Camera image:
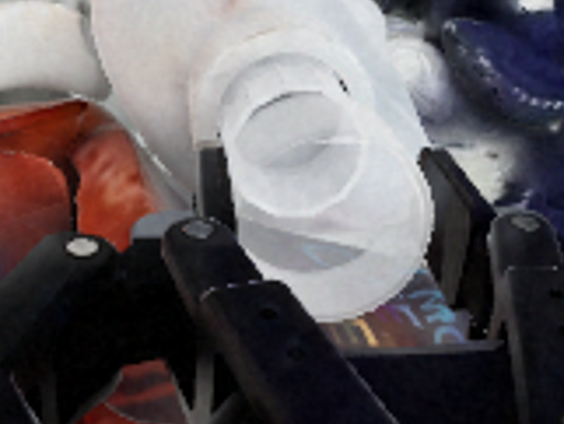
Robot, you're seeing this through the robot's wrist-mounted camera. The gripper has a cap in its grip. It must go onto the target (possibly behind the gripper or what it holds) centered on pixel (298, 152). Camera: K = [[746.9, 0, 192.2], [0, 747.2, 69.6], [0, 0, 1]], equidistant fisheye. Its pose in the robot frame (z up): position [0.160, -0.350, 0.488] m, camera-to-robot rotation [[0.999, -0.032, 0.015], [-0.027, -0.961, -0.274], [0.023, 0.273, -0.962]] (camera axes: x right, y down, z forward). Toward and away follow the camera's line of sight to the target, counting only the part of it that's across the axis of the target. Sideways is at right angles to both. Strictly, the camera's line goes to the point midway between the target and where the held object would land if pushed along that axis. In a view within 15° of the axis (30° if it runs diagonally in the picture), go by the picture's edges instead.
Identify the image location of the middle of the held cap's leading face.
(313, 188)
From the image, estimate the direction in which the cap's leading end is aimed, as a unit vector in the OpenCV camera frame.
[-0.01, -0.20, 0.98]
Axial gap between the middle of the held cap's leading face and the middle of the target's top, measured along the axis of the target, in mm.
30 mm
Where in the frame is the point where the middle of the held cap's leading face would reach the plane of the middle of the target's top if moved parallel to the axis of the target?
(294, 141)
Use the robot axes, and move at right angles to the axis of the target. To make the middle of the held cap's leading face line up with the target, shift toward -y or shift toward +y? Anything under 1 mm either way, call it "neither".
-y
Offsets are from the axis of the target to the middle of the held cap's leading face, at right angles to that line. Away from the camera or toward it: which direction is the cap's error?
Toward the camera.
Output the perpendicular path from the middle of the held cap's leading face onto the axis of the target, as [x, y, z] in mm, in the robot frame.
[1.3, -3.3, 0.0]
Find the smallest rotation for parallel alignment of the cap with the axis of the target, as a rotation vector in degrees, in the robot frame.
[4, 1, 0]
